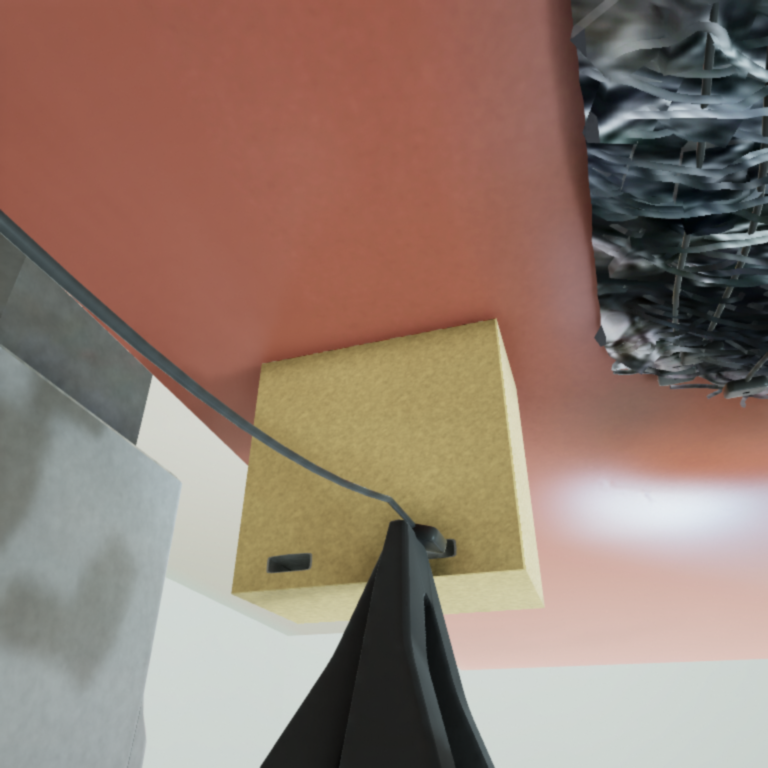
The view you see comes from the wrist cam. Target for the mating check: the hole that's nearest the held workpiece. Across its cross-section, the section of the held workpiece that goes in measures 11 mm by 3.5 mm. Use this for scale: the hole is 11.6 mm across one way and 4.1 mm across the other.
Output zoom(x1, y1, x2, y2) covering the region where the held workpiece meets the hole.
zoom(370, 480, 470, 580)
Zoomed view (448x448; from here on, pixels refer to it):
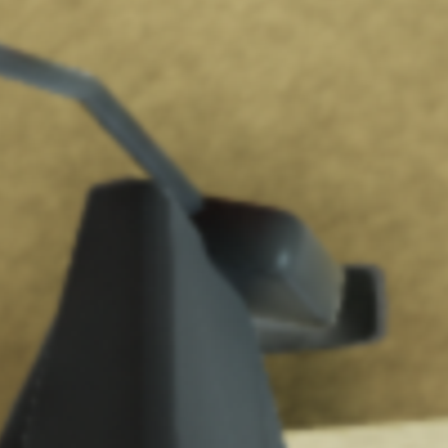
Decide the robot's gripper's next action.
Twist the held workpiece 15.5° anticlockwise, as seen from its rear end. Then push it straight in.
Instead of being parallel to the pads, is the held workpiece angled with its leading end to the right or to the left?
Left
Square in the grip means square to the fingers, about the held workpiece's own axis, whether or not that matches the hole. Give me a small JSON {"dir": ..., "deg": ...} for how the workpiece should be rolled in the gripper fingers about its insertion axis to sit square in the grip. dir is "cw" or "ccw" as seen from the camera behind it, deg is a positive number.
{"dir": "ccw", "deg": 17.0}
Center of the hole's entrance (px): (269, 311)
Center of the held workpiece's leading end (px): (247, 287)
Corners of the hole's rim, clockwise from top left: (163, 283), (375, 262), (379, 340), (165, 360)
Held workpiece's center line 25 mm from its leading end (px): (93, 125)
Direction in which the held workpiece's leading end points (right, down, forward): [0.33, 0.50, 0.80]
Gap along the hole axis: 0.0040 m
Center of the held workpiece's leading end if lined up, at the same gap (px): (249, 289)
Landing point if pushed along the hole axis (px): (267, 309)
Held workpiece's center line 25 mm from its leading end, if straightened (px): (99, 120)
